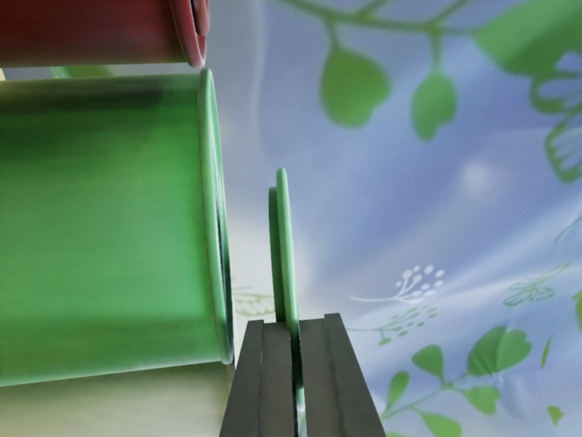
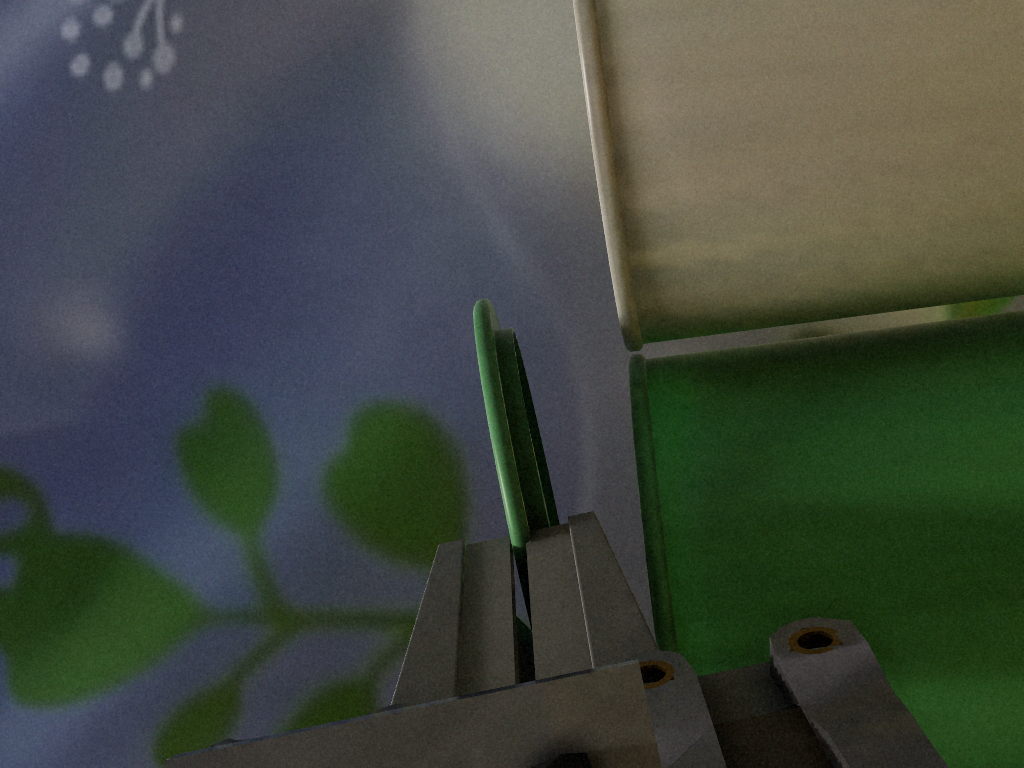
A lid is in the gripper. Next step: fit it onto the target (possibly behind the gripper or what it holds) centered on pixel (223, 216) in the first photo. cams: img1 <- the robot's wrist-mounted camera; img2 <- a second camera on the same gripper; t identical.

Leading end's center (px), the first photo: [278, 285]
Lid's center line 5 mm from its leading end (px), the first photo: [292, 284]
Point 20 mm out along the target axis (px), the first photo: [276, 212]
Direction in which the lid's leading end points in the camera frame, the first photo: [-1.00, 0.09, 0.01]
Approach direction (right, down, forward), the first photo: [-0.99, 0.07, -0.12]
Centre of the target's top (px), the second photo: [659, 595]
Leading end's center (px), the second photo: [551, 507]
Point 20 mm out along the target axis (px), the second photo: [566, 604]
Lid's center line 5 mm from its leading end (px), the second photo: [527, 512]
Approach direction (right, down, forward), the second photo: [0.98, -0.12, -0.13]
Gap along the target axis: 0.0188 m
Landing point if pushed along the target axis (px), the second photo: [644, 496]
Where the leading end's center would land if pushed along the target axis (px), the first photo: [228, 290]

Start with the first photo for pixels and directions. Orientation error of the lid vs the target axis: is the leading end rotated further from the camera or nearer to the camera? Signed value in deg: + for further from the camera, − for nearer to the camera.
7

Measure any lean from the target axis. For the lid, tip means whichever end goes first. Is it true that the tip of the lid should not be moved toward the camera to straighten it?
No

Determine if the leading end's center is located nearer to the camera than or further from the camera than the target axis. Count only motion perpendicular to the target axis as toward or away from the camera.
Further

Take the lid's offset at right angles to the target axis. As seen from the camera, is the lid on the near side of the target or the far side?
far

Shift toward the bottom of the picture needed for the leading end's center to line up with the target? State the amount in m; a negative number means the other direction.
-0.0273

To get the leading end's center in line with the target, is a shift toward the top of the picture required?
Yes

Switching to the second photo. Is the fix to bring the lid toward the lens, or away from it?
Away from the lens, 18.6 mm.

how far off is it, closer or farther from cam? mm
closer, 18.6 mm
